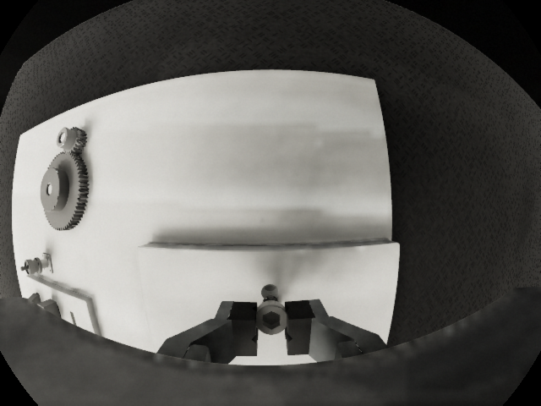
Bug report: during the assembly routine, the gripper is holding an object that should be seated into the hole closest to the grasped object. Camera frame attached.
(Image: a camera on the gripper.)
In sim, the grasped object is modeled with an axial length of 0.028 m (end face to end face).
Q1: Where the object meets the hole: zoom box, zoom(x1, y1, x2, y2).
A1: zoom(220, 260, 320, 360)
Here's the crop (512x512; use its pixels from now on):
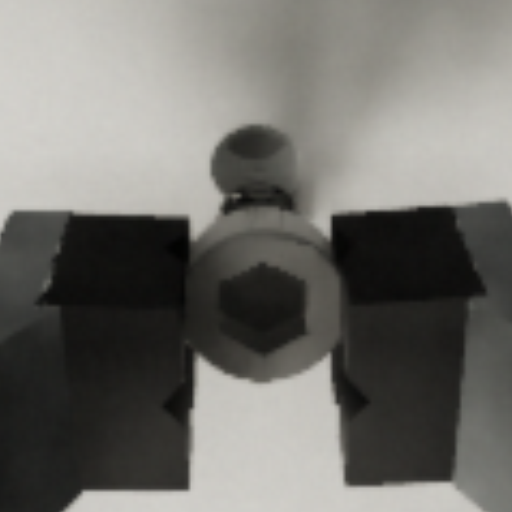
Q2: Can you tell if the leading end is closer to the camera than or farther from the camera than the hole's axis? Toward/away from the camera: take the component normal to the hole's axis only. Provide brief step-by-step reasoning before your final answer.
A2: Leading end at [258, 220], hole at [256, 166]
Gap along the axis ≈ 2.2 mm
Pushed straight in, it lands at [257, 211]
Its miss has a component of 44.7 px farther from the camera
Scale that way ≈ 8.77 px/mm
Offset = 44.7 / 8.77 = 5.1 mm
=> Farther
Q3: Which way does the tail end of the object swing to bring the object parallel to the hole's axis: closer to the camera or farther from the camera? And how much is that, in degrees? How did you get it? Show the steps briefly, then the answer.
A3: Leading end at [258, 220]
20 mm back along its center line: [261, 277]
If it were straight, that would be at [261, 315]
The difference has a component of 35.6 px closer to the camera
At about 10.1 px/mm, that's 35.6 / 10.1 = 3.5 mm
Its tail end leans asin(3.5 / 20) = 10° that way, so its leading end points farther from the camera
=> 10° farther
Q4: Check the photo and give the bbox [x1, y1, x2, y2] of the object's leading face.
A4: [216, 180, 300, 258]
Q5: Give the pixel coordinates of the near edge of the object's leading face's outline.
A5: [256, 180]
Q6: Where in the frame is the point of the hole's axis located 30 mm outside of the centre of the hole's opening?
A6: [260, 308]
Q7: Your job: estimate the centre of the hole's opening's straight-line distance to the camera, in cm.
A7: 11.2 cm
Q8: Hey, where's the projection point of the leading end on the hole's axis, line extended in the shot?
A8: [256, 174]
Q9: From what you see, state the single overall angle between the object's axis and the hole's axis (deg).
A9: 10
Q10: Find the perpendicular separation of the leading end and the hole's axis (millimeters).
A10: 5.1
